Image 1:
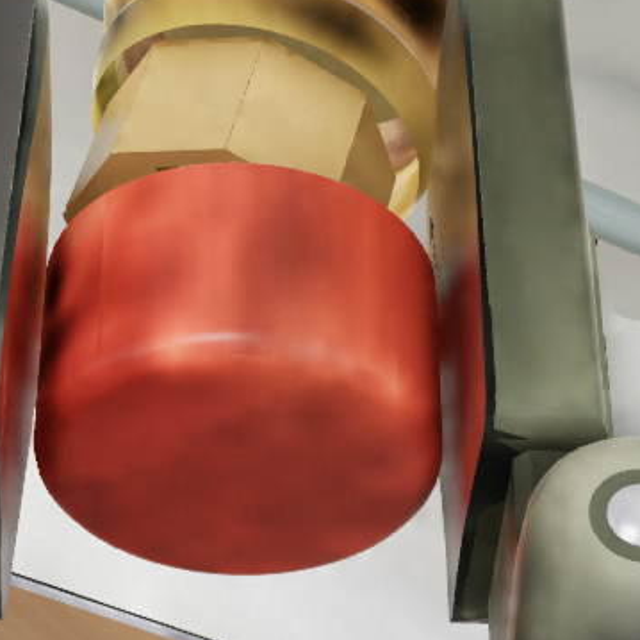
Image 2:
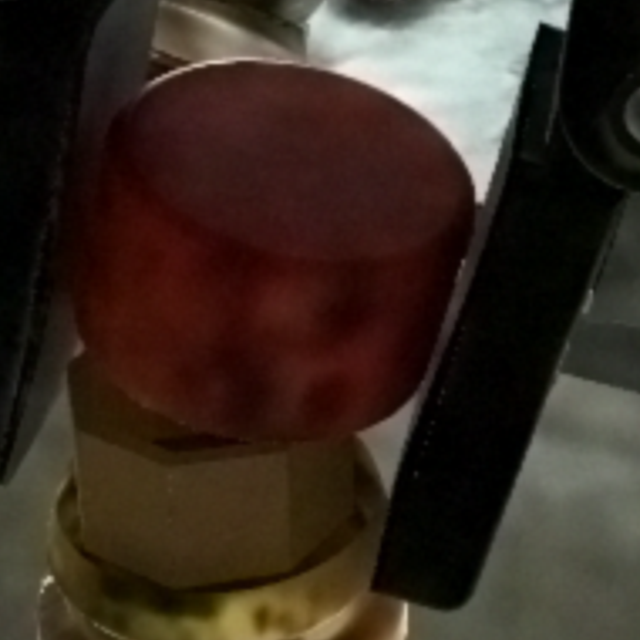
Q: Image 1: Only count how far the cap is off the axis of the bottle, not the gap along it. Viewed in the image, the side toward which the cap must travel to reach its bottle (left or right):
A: Left
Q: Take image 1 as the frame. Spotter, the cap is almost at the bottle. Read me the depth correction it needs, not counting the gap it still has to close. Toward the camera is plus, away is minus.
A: -2.2 mm
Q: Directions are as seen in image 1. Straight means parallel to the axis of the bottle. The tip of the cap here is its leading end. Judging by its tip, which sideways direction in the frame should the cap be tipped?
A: Right
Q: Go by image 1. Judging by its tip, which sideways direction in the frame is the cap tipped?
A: Left
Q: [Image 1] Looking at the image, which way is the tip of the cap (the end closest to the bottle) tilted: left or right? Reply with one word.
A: left
